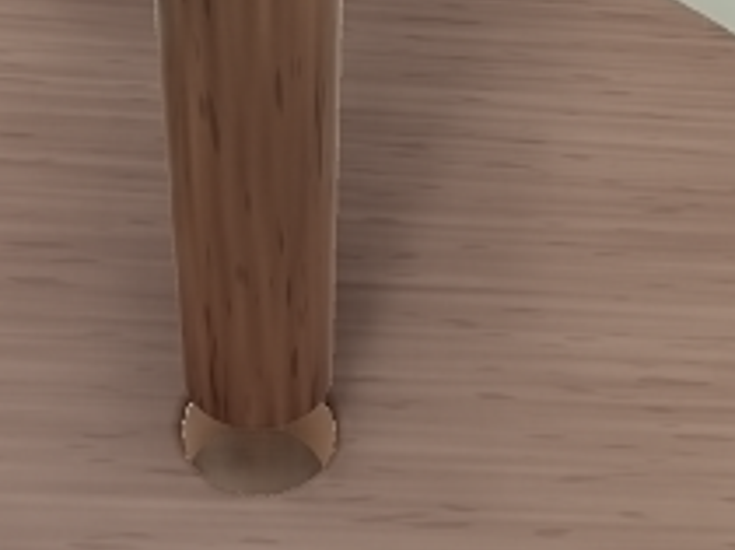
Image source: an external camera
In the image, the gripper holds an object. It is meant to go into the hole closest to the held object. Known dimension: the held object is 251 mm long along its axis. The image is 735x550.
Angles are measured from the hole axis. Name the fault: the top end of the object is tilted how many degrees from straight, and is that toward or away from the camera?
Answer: 10 degrees away from the camera
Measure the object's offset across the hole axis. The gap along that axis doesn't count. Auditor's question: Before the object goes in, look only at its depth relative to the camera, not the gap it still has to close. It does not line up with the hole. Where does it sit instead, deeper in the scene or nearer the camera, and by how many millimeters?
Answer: Deeper in the scene, 1.8 mm
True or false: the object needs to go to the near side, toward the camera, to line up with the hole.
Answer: True
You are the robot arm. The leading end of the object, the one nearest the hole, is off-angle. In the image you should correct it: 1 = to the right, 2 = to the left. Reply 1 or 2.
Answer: 2
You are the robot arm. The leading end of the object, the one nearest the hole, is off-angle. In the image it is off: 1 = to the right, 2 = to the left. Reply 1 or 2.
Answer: 1
